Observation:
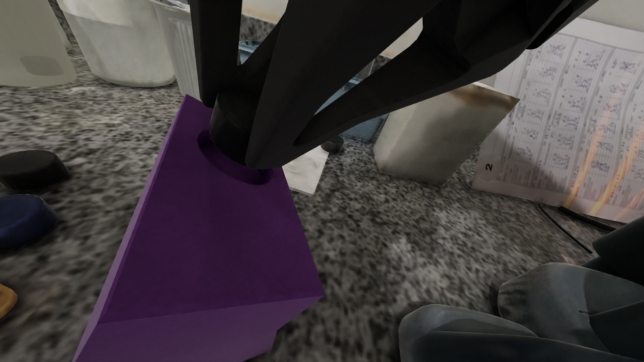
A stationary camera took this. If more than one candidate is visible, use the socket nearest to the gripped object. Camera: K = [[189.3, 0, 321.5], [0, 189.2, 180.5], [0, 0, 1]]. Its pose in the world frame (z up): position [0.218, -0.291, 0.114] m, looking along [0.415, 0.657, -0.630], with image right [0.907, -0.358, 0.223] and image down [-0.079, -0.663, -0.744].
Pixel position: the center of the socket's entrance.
[240, 155]
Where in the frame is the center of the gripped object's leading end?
[247, 141]
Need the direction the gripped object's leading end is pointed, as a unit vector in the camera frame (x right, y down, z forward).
[-0.59, 0.58, 0.56]
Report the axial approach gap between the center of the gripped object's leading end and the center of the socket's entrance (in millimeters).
8 mm
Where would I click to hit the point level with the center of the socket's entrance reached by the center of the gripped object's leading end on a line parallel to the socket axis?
[237, 156]
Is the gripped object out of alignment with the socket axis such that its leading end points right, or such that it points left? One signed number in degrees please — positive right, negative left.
5
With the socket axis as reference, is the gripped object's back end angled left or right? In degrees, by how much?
Left, 5°
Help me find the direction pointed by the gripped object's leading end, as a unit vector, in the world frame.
[-0.34, 0.19, -0.92]
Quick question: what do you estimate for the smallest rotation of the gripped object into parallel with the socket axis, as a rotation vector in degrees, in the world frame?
[-10, 9, 6]
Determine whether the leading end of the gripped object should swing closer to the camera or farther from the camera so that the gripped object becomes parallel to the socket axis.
Closer
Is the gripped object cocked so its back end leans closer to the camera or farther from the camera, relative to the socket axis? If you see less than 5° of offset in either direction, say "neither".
Closer
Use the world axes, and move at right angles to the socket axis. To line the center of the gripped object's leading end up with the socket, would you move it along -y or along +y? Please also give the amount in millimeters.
+y, 1 mm
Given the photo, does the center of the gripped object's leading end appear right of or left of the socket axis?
Left
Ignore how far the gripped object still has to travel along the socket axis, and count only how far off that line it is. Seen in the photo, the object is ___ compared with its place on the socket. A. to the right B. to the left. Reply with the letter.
B
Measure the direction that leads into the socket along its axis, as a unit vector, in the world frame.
[-0.50, 0.00, -0.87]
